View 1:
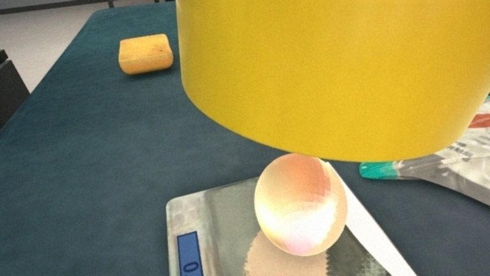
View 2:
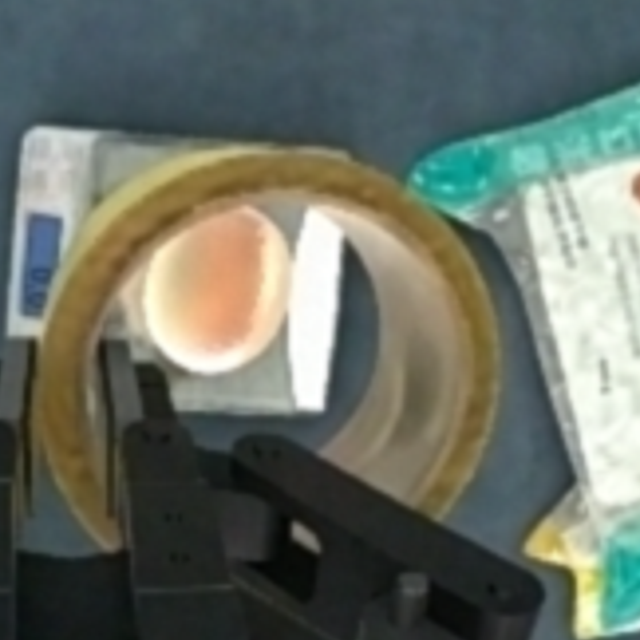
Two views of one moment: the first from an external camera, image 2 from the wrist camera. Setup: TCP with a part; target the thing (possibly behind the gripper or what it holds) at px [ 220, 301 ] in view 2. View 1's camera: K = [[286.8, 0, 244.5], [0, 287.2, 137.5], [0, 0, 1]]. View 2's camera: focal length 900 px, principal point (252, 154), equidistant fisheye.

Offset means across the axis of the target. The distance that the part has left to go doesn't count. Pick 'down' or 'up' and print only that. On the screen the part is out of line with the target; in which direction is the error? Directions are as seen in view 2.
down
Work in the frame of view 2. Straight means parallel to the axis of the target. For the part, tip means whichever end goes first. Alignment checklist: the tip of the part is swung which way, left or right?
left
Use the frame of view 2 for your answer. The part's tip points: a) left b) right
a
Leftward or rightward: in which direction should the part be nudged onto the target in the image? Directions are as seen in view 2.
Leftward
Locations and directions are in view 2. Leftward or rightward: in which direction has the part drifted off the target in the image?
Rightward
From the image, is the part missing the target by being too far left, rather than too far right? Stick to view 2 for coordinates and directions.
No
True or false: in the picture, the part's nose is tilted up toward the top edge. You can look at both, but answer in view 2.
True
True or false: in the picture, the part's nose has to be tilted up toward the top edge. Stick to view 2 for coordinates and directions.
False
